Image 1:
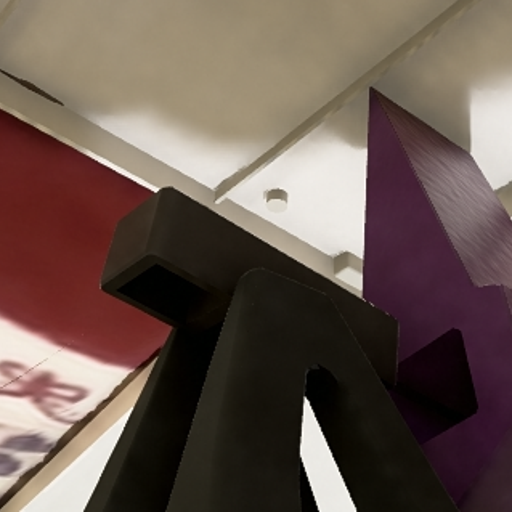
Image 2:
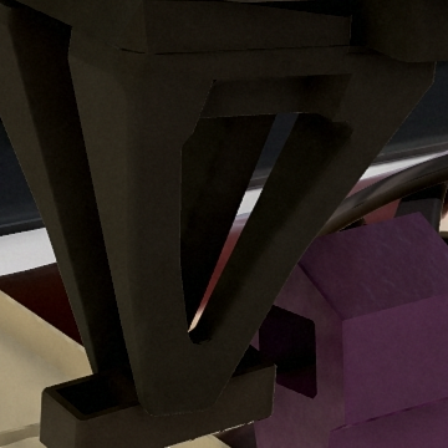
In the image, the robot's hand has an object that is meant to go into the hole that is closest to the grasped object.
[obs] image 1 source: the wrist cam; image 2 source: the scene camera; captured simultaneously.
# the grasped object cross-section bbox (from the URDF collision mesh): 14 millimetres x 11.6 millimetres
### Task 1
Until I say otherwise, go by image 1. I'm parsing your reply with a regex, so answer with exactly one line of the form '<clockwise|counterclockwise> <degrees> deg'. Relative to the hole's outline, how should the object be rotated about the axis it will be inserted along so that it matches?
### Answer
counterclockwise 12 deg

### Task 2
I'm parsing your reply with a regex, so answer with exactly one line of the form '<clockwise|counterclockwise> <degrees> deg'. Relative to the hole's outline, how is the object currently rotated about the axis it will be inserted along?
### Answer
clockwise 12 deg

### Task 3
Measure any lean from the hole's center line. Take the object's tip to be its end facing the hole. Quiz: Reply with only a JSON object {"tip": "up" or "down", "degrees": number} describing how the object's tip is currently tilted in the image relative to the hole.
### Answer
{"tip": "down", "degrees": 2}

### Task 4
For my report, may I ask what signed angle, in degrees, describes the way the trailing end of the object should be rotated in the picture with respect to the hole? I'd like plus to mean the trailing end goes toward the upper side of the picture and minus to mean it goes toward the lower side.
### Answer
-2°

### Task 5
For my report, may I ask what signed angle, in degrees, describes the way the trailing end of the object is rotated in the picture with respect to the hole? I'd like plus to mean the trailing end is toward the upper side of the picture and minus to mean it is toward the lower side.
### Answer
+2°

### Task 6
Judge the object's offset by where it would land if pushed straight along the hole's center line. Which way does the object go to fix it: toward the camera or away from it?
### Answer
Toward the camera, 3.4 mm.

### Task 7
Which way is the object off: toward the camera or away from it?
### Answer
Away from the camera, 3.4 mm.

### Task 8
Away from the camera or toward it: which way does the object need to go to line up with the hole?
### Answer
toward

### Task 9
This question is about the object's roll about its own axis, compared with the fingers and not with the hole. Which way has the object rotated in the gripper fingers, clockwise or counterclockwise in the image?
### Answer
Clockwise

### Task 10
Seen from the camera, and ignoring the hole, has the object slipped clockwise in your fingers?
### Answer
Yes

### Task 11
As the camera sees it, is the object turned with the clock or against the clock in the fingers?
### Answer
with
